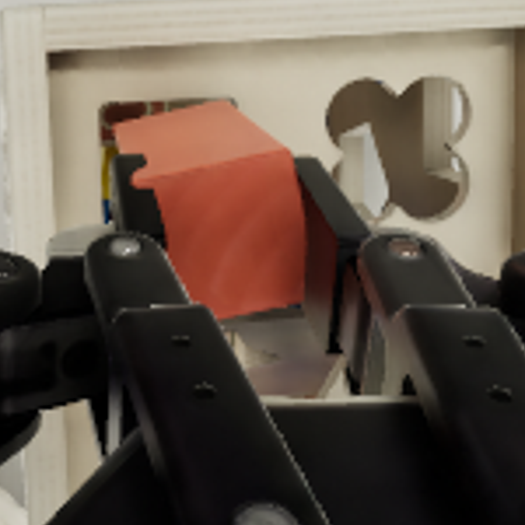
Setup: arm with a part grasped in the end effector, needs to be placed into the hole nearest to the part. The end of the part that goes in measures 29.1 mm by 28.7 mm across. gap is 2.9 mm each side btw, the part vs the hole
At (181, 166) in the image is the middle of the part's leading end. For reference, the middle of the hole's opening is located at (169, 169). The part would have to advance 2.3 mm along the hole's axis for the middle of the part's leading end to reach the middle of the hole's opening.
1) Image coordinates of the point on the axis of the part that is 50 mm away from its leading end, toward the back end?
(216, 225)
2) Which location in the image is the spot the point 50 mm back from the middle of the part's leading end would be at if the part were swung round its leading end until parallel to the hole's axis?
(241, 212)
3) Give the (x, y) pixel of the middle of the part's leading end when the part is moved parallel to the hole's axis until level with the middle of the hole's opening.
(179, 165)
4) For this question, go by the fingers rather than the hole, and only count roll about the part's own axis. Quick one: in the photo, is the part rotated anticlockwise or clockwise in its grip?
It's rotated anticlockwise in its grip.
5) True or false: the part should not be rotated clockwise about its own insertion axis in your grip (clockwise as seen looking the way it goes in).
False
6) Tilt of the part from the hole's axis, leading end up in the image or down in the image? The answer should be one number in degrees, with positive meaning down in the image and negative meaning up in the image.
-3
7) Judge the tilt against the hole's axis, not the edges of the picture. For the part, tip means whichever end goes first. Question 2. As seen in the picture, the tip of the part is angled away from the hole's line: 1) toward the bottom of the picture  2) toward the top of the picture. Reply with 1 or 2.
2
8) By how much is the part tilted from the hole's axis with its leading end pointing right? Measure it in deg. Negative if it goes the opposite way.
5
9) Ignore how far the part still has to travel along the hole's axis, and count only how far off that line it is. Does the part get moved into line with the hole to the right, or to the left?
left
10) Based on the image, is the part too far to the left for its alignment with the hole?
No
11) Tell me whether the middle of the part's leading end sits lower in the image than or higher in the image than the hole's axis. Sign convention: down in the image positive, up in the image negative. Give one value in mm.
-1
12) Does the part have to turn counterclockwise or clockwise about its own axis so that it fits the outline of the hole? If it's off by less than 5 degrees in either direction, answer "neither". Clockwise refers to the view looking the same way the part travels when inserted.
clockwise
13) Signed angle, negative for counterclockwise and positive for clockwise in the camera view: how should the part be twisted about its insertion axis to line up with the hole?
11°
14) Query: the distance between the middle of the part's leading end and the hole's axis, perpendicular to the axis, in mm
3 mm
